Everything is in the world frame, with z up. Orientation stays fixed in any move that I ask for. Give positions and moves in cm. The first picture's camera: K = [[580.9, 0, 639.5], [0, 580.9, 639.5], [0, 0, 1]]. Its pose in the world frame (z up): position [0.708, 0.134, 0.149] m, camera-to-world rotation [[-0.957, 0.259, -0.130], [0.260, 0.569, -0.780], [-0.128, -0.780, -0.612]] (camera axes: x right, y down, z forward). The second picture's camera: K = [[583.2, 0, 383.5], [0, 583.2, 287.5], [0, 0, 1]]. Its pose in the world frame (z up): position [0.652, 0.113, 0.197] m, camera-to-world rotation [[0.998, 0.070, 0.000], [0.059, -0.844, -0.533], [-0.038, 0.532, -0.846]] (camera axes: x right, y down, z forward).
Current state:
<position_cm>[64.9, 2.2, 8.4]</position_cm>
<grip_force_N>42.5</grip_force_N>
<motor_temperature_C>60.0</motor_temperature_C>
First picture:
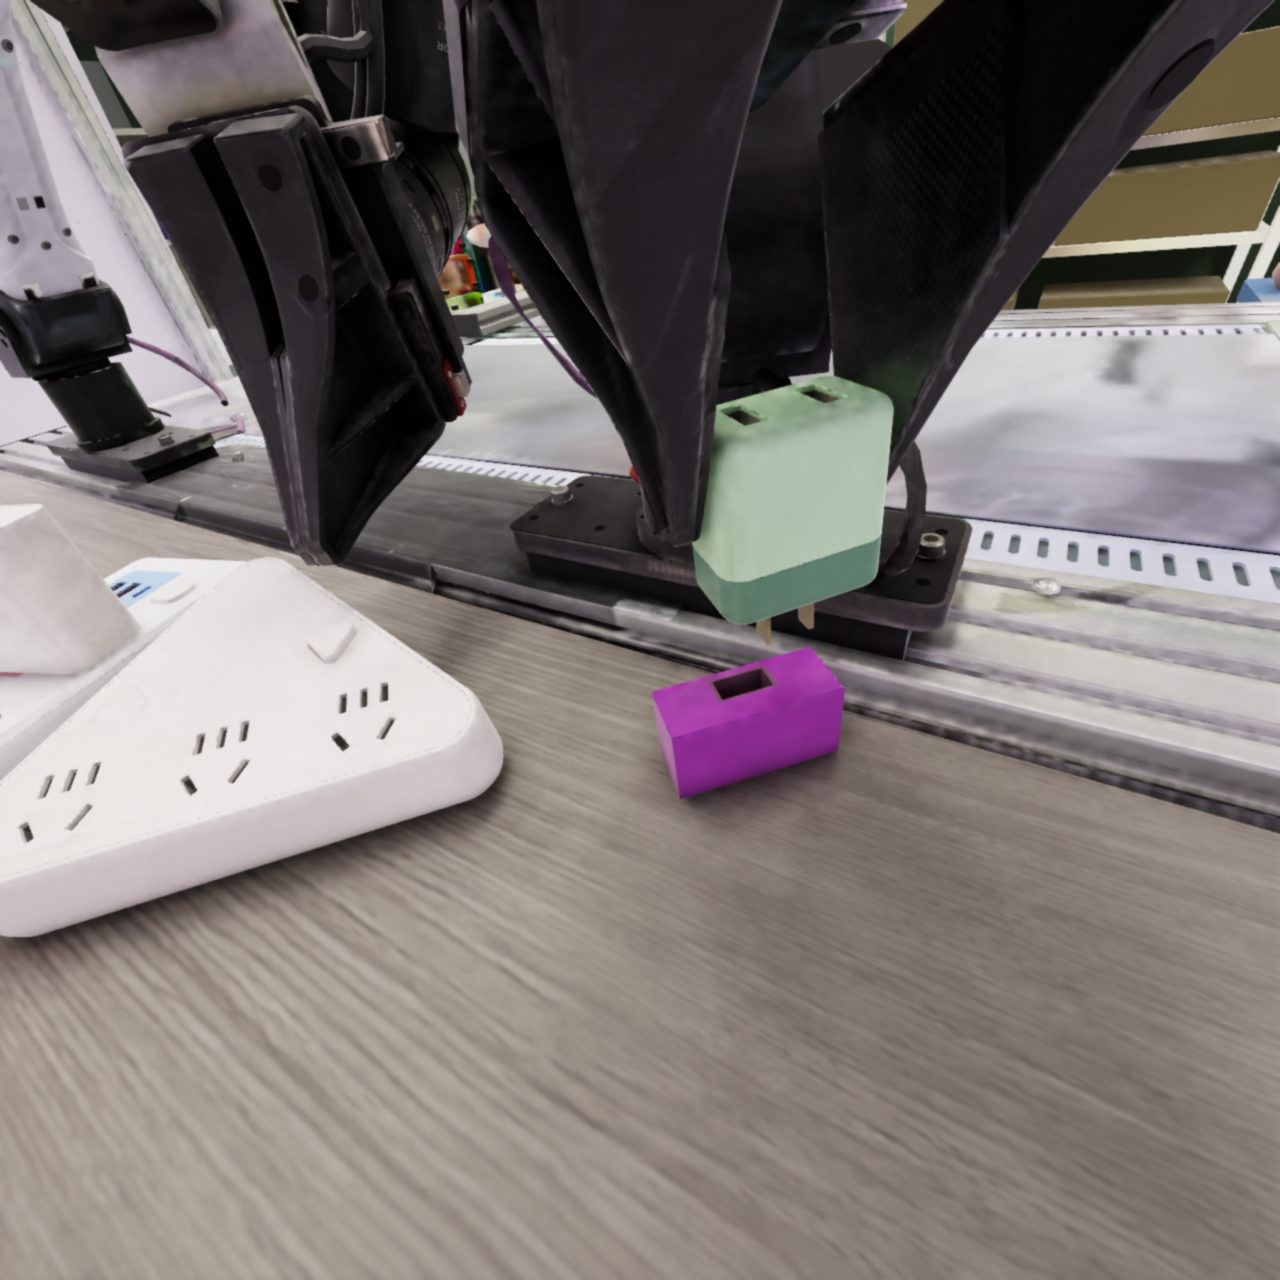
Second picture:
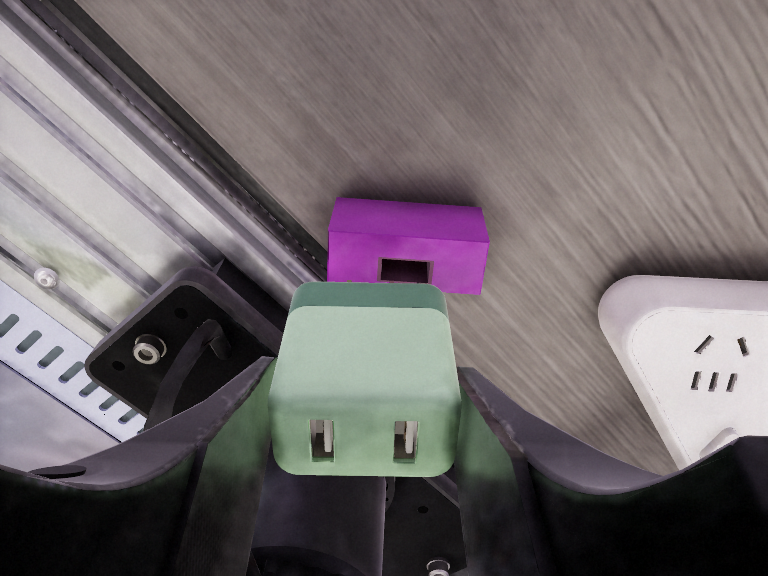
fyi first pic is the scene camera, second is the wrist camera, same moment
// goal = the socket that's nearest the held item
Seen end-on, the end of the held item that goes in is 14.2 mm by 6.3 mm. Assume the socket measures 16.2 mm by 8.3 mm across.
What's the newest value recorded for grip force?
42.5 N
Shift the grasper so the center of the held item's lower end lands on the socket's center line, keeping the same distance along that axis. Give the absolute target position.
[66.0, 1.7, 8.4]
